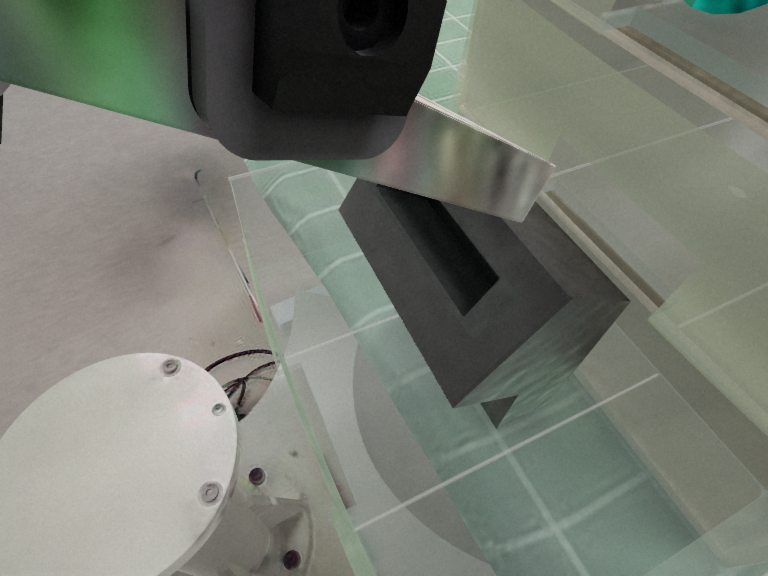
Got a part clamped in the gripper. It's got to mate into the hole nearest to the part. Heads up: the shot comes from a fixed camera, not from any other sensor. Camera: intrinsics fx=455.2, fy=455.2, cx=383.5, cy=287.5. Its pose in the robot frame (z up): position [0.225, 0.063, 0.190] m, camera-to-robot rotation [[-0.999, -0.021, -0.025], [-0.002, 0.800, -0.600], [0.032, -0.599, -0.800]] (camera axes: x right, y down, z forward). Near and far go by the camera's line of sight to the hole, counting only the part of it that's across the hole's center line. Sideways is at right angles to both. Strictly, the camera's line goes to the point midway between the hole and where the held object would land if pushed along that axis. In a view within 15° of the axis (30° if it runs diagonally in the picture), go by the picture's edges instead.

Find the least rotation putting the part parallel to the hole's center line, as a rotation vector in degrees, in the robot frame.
[-1, 0, 0]
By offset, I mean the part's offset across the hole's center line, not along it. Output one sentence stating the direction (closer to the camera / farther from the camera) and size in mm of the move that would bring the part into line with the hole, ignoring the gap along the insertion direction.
Move it 24.4 mm farther from the camera.
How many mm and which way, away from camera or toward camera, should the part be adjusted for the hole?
24.4 mm away from the camera.
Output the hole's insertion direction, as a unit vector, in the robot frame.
[-0.77, -0.36, -0.53]
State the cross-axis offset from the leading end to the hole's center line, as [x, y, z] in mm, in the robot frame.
[19.8, -3.3, -26.5]
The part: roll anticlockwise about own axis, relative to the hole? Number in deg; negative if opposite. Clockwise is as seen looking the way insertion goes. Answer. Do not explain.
+13
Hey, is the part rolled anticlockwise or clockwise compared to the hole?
Anticlockwise
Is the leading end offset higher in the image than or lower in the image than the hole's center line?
Higher
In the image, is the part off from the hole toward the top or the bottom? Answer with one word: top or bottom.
top
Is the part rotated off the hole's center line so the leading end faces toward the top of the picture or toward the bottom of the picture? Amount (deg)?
1° down
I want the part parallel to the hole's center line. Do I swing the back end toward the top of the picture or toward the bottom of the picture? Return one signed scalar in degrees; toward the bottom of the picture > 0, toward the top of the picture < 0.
+1
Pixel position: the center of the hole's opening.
(428, 225)
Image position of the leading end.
(452, 143)
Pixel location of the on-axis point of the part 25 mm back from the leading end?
(370, 109)
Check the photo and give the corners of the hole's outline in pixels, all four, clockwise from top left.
(399, 148), (499, 278), (463, 317), (375, 186)
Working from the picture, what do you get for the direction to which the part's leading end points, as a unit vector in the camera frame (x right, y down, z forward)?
[0.75, 0.06, 0.66]
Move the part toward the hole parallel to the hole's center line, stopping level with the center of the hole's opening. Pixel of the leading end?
(513, 167)
